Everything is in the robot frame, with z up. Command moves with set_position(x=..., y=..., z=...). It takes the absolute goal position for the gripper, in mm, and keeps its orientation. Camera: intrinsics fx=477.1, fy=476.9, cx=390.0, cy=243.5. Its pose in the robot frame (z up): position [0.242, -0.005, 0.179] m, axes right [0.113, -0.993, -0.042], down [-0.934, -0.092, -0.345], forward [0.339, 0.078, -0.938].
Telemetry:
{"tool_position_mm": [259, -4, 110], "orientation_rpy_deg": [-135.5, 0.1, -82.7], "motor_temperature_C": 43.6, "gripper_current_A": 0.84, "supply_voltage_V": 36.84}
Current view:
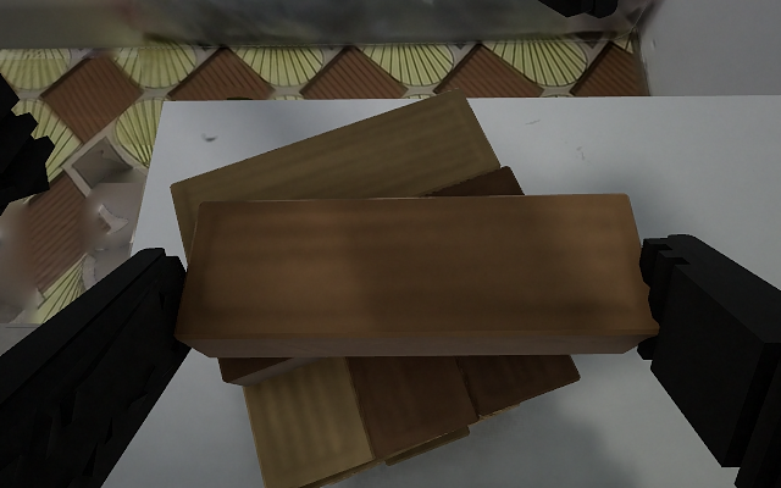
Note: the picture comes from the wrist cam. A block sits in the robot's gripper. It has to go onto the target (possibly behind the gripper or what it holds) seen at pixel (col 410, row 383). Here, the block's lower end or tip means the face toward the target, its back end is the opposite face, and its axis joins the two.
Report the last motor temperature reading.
43.6 C
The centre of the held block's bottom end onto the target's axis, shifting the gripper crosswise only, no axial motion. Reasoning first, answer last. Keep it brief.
Now at [259, -4, 110]
Move by [-13, -1, 0]
x: 259 - 13 = 246
y: -4 - 1 = -5
z: 110 + 0 = 110
So: set_position(x=246, y=-5, z=110)
